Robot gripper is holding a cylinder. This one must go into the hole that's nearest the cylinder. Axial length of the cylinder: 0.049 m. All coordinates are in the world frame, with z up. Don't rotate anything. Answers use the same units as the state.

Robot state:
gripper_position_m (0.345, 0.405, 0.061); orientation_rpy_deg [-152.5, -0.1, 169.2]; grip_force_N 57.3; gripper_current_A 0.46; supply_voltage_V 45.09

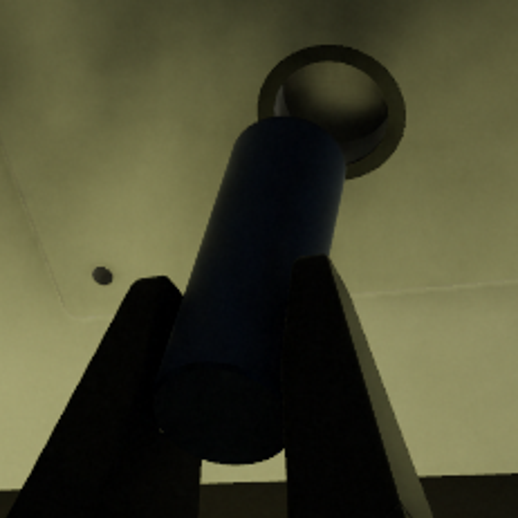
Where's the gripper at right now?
(0.345, 0.405, 0.061)

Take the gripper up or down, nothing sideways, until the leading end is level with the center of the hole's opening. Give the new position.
(0.345, 0.405, 0.045)

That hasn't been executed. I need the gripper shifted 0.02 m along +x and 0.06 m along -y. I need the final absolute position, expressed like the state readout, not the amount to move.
(0.365, 0.345, 0.061)
